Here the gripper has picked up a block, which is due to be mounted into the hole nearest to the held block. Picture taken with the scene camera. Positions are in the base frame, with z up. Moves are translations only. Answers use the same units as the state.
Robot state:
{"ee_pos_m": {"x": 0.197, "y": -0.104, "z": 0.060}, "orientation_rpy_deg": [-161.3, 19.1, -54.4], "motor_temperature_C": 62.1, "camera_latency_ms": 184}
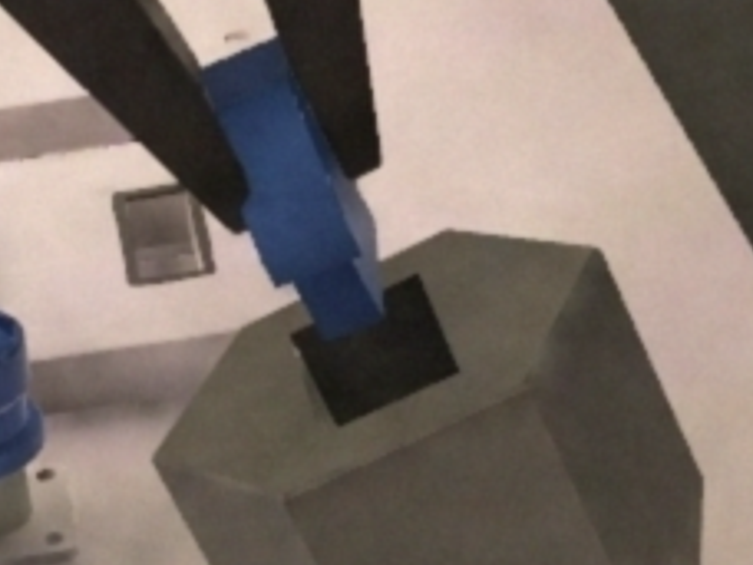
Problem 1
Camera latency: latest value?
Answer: 184 ms

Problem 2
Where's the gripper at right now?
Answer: {"x": 0.197, "y": -0.104, "z": 0.060}

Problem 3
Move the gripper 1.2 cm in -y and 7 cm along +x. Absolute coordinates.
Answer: {"x": 0.267, "y": -0.116, "z": 0.060}
